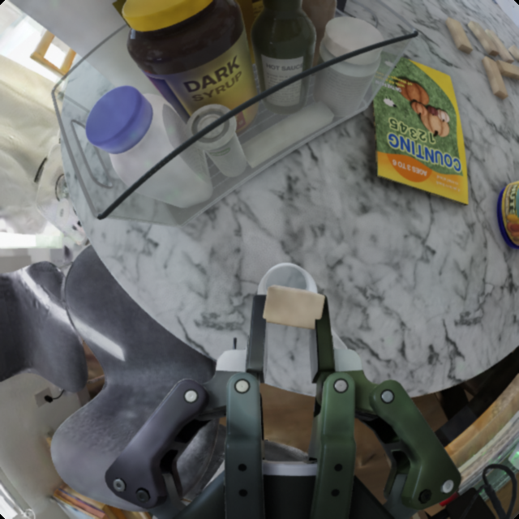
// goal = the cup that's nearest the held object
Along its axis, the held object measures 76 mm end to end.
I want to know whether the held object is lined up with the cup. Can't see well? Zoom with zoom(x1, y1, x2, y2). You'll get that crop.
zoom(230, 250, 370, 390)
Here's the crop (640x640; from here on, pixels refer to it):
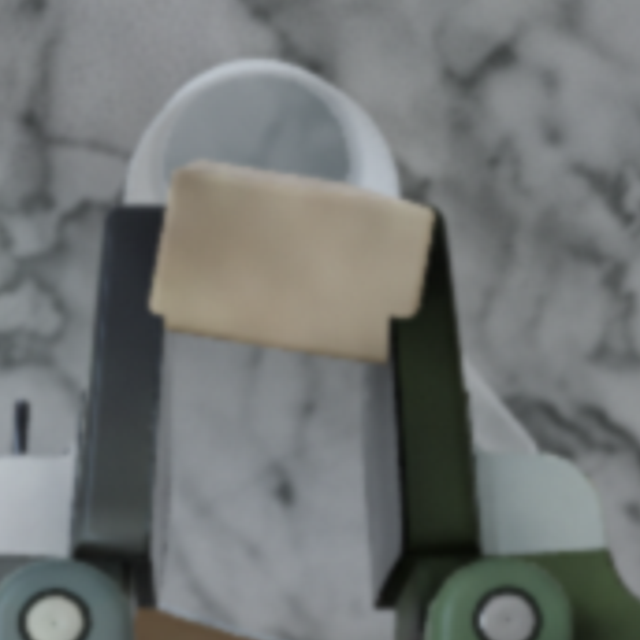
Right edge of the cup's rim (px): (394, 206)
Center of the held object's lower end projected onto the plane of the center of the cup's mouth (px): (264, 204)
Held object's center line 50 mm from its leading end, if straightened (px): (280, 302)
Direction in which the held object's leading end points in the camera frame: [0.08, 0.09, 0.99]
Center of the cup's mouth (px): (263, 206)
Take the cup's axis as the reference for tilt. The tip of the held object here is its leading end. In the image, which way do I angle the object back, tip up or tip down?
Tip up
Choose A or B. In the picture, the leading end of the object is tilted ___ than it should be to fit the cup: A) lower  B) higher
A
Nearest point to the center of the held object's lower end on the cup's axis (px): (265, 221)
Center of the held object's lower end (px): (266, 219)
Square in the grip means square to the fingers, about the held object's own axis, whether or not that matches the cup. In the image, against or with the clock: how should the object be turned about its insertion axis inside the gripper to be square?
against the clock
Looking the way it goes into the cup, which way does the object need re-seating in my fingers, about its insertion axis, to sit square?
Counterclockwise
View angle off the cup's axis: 11°
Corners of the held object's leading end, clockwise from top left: (197, 159), (352, 184), (335, 279), (180, 254)
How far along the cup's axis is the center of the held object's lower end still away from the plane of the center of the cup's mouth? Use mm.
Unclear from nearly end-on: roughly 0 to 21 mm. A side view would settle it.
